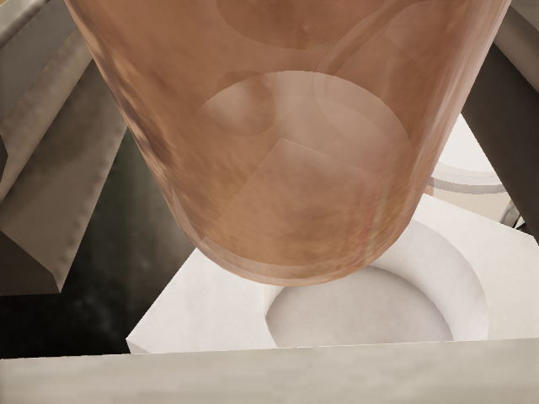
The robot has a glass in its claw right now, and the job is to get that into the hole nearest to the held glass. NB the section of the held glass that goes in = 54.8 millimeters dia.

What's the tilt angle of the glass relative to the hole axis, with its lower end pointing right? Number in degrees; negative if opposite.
2

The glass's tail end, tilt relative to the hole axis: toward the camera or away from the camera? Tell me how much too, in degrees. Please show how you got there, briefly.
If it were straight, the glass would be seen about 42° from end-on
It's seen about 35° from end-on
Its tail end leans 42 - 35 = 7° toward the camera, so its lower end points away from the camera
Final answer: toward, 7°

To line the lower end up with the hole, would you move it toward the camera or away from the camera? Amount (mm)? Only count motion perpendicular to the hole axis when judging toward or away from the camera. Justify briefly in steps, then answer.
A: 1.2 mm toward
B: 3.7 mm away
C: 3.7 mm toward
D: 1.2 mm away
Lower end at (292, 177), hole at (374, 295)
Gap along the axis ≈ 36.4 mm
Pushed straight in, it lands at (284, 272)
Its miss has a component of 4.0 px away from the camera
Scale that way ≈ 3.34 px/mm
Offset = 4.0 / 3.34 = 1.2 mm
Final answer: A

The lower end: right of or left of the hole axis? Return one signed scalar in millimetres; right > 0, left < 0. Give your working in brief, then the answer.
Lower end at (292, 177), hole at (374, 295)
Gap along the axis ≈ 36.4 mm
Pushed straight in, it lands at (284, 272)
Its miss has a component of 92.1 px left
Scale that way ≈ 3.97 px/mm
Offset = 92.1 / 3.97 = 23.2 mm
Final answer: -23.2

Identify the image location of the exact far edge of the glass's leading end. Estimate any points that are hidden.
(314, 89)

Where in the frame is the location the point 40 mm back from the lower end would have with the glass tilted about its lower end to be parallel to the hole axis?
(307, 5)

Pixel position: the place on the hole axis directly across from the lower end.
(403, 203)
